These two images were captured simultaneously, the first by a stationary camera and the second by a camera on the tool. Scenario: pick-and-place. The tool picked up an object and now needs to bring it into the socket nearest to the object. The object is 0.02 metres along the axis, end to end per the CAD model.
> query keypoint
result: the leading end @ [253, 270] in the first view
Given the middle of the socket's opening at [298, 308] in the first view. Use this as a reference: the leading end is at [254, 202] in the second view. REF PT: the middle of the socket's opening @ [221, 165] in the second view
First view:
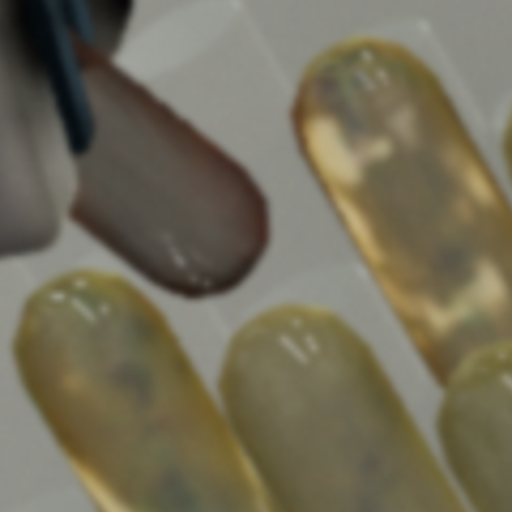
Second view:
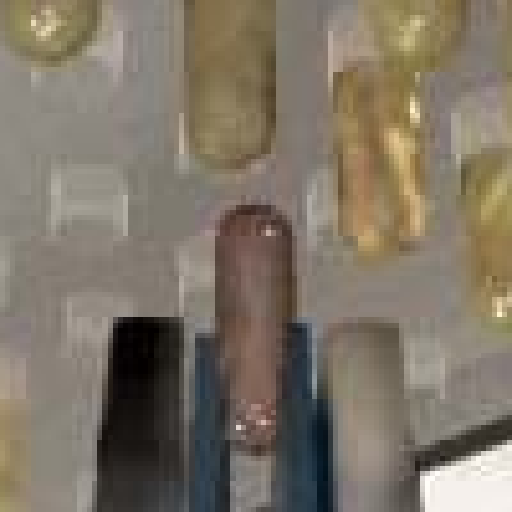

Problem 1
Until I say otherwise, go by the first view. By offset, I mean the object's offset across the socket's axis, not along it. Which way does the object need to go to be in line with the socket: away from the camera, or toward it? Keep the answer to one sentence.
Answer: It needs to go away from the camera.
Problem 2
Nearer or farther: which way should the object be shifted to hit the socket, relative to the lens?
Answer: Farther
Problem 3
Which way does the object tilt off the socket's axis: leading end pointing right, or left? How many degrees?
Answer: Right, 20.0 deg
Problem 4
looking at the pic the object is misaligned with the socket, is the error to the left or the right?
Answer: to the left
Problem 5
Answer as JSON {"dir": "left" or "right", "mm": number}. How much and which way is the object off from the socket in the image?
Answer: {"dir": "left", "mm": 1}
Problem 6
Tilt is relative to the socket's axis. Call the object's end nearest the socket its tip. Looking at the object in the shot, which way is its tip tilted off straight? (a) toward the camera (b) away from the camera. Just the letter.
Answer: a
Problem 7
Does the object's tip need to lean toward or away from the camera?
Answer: It needs to lean away from the camera.
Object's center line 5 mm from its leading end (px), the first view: [160, 195]
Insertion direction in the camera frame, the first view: [0.49, 0.78, 0.38]
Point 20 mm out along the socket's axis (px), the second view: [221, 396]
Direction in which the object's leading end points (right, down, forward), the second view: [-0.01, -0.95, 0.32]
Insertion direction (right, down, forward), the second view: [-0.02, -0.77, 0.64]
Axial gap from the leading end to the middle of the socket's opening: 3 mm
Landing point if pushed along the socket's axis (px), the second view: [254, 165]
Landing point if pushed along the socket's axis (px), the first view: [293, 338]
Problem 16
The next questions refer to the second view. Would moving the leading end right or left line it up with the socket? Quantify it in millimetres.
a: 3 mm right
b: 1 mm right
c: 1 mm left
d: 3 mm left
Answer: d
